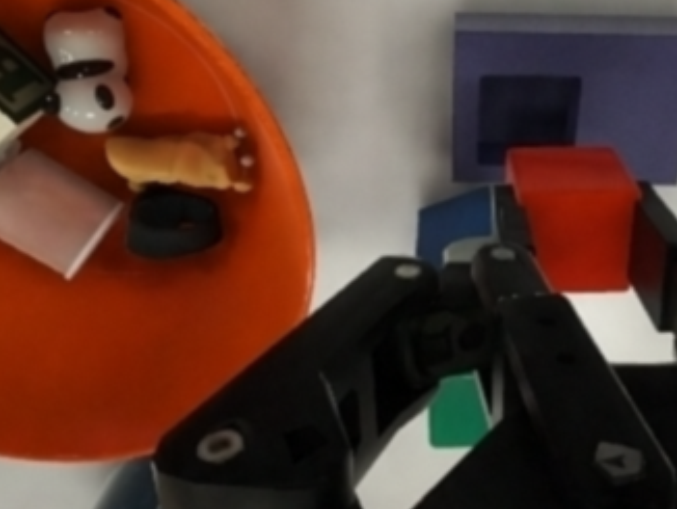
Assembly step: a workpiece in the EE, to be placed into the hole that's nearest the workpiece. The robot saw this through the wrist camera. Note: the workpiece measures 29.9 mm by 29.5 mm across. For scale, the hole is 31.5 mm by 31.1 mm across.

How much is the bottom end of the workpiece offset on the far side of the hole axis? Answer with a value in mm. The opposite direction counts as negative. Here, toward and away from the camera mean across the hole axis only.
+11.7
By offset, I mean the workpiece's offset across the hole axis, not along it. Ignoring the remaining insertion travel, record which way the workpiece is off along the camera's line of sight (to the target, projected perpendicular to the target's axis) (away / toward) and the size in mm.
Away, 11.7 mm
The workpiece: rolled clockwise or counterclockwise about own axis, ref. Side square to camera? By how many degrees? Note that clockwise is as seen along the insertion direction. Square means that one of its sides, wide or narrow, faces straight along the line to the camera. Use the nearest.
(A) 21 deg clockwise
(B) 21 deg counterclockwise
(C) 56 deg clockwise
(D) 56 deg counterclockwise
A
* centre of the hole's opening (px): (527, 122)
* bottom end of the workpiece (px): (557, 193)
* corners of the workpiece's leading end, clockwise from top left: (506, 145), (613, 144), (604, 237), (503, 239)
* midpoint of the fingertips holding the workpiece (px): (567, 215)
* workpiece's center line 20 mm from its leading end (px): (569, 226)
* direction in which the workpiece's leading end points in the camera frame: [-0.03, -0.38, 0.92]
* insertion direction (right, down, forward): [0.00, -0.44, 0.90]
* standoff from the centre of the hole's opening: 27.3 mm
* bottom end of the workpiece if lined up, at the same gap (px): (536, 161)
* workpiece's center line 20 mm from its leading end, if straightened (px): (567, 231)
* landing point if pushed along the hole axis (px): (545, 151)
